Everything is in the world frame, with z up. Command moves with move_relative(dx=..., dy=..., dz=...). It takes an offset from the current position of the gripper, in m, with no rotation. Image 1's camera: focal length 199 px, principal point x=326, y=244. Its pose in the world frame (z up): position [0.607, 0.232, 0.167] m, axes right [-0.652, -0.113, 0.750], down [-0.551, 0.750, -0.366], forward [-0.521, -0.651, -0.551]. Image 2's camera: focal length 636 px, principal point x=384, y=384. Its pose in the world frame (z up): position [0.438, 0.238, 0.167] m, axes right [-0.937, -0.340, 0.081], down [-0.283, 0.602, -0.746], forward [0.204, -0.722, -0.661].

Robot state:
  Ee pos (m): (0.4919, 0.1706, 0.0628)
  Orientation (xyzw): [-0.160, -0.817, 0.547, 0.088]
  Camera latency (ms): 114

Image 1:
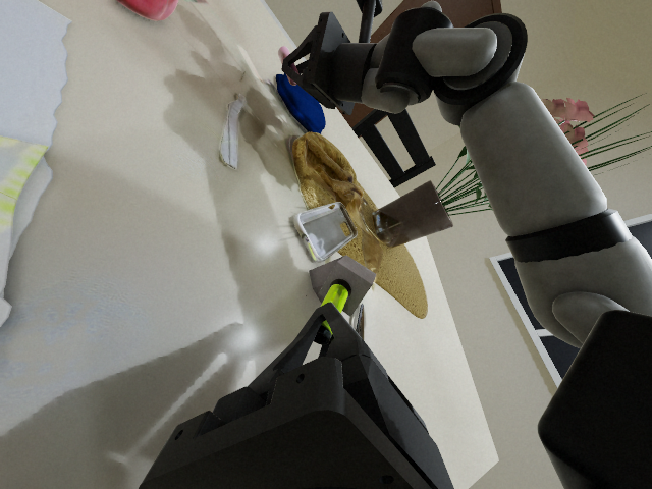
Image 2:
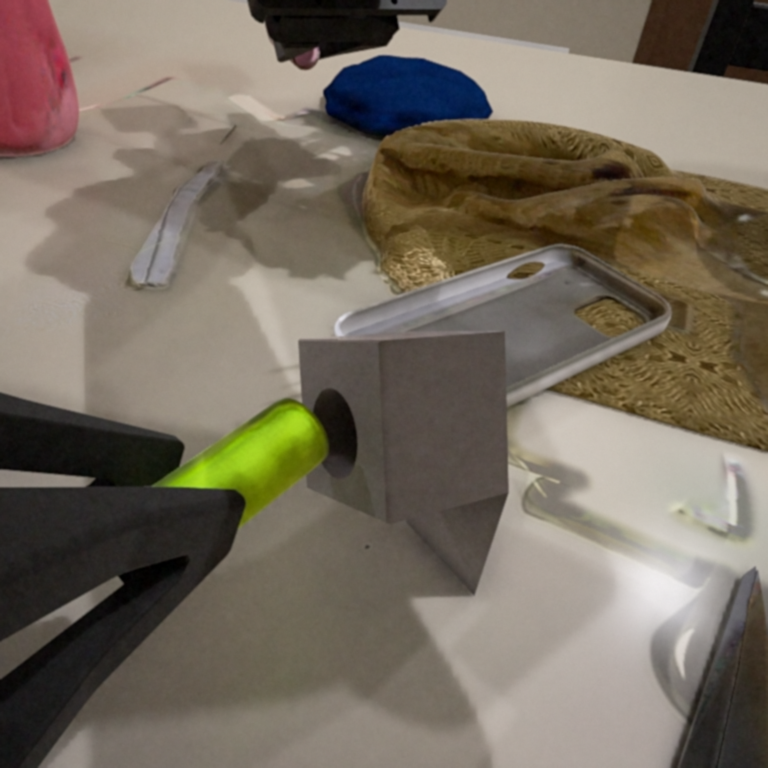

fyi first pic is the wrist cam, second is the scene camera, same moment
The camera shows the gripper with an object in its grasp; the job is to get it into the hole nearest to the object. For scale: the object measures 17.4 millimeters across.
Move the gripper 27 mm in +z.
move_relative(dx=0.0000, dy=0.0000, dz=0.0270)
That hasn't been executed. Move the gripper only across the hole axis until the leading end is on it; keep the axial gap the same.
move_relative(dx=-0.0007, dy=0.0012, dz=-0.0022)
